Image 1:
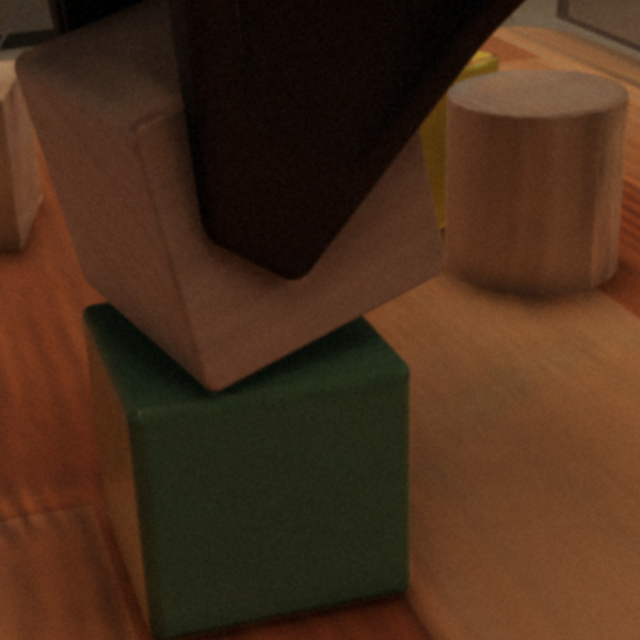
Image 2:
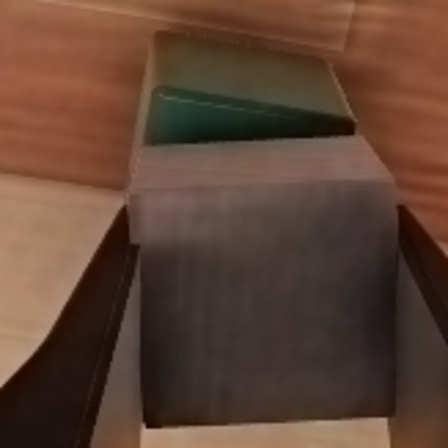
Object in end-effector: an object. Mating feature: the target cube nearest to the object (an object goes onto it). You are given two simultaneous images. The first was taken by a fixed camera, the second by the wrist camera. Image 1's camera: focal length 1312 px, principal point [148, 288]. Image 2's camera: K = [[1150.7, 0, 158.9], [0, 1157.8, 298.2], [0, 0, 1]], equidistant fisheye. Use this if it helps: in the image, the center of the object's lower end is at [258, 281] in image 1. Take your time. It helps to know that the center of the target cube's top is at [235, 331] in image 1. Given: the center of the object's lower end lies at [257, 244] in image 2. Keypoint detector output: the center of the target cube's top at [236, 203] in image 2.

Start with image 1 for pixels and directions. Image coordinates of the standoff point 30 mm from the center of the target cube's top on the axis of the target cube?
[219, 59]
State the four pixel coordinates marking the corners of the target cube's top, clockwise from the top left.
[78, 302], [321, 263], [416, 365], [127, 416]
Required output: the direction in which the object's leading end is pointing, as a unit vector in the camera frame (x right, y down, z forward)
[0.25, 0.83, 0.50]
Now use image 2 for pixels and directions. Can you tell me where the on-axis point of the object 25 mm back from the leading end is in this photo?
[265, 302]
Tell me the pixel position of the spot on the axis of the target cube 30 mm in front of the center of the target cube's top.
[252, 317]
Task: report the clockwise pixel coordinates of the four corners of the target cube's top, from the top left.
[152, 86], [361, 121], [311, 310], [118, 281]
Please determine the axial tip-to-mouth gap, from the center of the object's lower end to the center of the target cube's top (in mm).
3.9 mm
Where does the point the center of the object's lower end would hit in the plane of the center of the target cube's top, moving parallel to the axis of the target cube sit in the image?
[255, 231]
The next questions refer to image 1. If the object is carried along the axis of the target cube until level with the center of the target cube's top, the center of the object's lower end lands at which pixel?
[259, 313]
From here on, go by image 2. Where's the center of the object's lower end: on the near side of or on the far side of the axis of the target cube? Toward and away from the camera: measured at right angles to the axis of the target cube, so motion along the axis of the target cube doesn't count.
far side
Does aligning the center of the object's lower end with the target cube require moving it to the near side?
yes
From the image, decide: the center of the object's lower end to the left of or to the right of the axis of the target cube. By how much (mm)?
right, 1.9 mm
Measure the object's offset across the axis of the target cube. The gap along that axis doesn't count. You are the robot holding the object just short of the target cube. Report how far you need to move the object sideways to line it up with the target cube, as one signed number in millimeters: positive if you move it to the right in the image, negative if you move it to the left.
-1.9 mm
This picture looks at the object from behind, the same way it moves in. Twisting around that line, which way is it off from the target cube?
Counterclockwise.
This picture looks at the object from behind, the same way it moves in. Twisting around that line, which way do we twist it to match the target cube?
Clockwise.
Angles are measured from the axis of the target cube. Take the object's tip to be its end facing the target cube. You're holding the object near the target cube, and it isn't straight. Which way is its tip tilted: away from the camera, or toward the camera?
away
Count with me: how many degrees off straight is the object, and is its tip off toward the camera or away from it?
12 degrees, away from the camera.
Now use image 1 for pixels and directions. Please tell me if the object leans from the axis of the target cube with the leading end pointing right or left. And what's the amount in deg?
right, 10°
